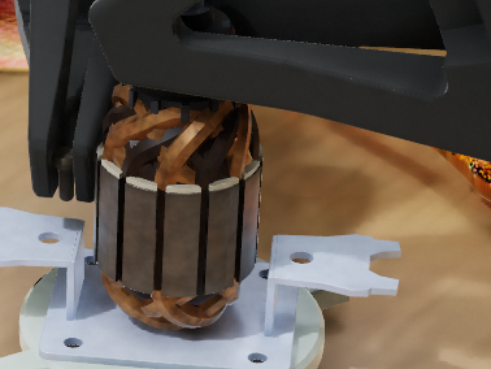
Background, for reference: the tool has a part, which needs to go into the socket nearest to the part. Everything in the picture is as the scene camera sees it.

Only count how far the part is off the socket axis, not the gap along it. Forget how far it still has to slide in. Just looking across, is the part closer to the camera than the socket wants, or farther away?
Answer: farther away
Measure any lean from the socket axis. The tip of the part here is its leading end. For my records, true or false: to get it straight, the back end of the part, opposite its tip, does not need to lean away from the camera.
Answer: False
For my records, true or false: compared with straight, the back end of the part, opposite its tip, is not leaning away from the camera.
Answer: True
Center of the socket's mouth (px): (49, 237)
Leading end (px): (66, 198)
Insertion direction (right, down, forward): [-0.01, 0.85, 0.53]
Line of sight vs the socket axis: 59°
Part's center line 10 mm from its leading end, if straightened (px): (67, 149)
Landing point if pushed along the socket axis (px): (65, 234)
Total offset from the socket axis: 0.0031 m
